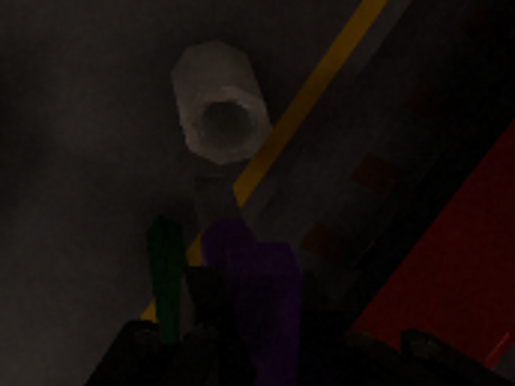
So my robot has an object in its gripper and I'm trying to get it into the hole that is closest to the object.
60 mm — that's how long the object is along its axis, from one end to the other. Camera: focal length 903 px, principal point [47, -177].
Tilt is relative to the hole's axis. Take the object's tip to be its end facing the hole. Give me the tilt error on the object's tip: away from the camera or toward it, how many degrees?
Away from the camera, 7°
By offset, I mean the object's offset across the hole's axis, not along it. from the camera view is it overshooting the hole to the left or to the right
to the left
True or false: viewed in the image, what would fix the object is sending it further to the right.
True
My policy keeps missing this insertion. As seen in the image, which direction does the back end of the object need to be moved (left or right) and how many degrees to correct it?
Left, 3 degrees
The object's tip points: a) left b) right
a
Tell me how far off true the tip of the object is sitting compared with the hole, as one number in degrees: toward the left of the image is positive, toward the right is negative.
3°
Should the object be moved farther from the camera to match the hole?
No
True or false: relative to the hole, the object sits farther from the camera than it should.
True
